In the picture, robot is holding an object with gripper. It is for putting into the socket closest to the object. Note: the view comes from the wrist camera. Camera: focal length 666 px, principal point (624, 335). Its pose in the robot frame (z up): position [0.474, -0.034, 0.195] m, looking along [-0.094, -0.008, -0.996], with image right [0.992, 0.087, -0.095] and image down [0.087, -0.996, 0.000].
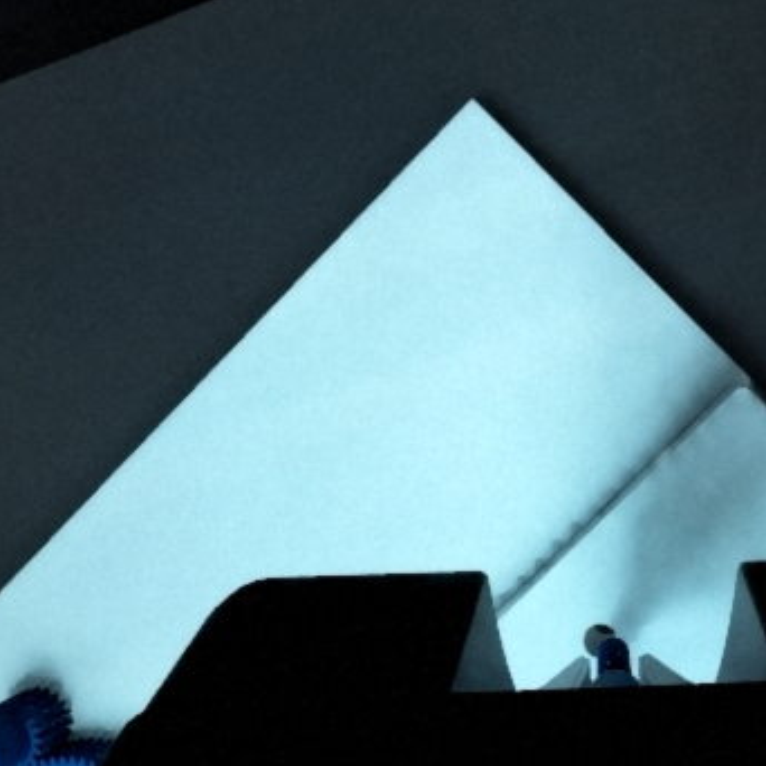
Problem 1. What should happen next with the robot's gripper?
Tilt the object's tail end 7.4° left, pivoting on its leading end. Move the object 3.9 mm left and 1.3 mm to the far side. Then guide it straight in.
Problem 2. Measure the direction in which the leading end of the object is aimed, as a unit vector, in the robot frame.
[-0.13, 0.00, -0.99]
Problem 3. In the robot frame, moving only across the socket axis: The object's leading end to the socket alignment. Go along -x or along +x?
-x
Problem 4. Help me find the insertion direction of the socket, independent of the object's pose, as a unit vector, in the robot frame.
[0.00, 0.00, -1.00]
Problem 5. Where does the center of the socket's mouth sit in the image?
(600, 641)
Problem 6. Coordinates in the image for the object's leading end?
(612, 652)
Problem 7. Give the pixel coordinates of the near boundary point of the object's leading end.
(617, 636)
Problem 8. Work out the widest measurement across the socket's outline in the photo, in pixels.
35 px
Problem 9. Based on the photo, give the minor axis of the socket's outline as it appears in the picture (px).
33 px
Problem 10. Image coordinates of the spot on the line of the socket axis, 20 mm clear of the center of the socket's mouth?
(589, 680)
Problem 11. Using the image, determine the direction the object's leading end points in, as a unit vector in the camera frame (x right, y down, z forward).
[-0.04, -0.01, 1.00]
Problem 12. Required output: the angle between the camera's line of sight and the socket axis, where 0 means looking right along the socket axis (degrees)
25.7°
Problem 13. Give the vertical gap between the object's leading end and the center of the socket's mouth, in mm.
6.6 mm
